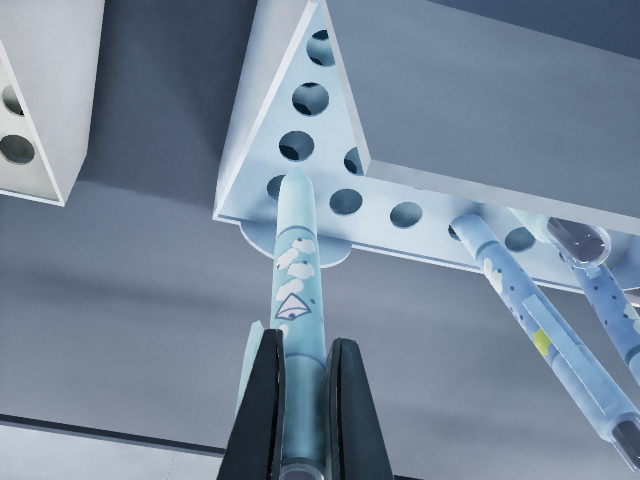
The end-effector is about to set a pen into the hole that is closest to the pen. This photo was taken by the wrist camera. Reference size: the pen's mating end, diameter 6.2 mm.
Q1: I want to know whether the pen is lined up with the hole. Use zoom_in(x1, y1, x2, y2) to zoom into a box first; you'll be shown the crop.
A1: zoom_in(190, 90, 360, 260)
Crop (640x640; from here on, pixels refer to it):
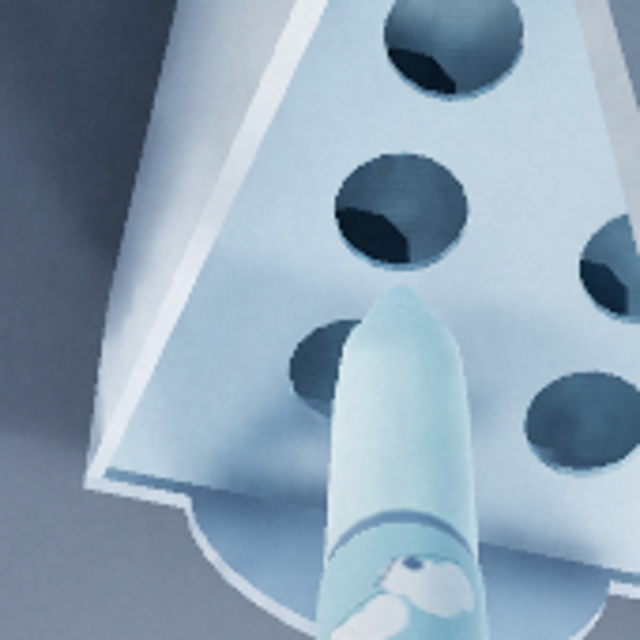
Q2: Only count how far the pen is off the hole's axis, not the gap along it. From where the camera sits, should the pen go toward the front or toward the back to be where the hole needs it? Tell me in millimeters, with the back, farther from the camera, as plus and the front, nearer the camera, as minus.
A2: -1.7 mm
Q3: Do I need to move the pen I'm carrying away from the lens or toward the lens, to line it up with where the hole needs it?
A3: I need to move it toward the lens.
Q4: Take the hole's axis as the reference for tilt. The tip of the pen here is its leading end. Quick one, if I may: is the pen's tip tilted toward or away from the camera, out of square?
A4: Away
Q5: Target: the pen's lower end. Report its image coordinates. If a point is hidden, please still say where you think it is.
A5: [401, 295]
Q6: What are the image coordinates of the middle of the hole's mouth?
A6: [401, 212]
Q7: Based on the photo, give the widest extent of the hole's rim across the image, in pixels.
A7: 136
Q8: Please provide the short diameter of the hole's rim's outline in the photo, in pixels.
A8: 118
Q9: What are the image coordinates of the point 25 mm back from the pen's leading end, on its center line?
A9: [400, 421]
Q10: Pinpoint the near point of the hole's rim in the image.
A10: [401, 151]
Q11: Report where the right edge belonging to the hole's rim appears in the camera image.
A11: [469, 212]
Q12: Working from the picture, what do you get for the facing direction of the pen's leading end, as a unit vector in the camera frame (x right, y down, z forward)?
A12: [-0.03, -0.47, 0.88]
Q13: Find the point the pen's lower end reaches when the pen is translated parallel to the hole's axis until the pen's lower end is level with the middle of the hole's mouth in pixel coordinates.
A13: [401, 229]
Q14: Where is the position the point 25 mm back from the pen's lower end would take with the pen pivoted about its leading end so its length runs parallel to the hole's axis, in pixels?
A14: [400, 465]
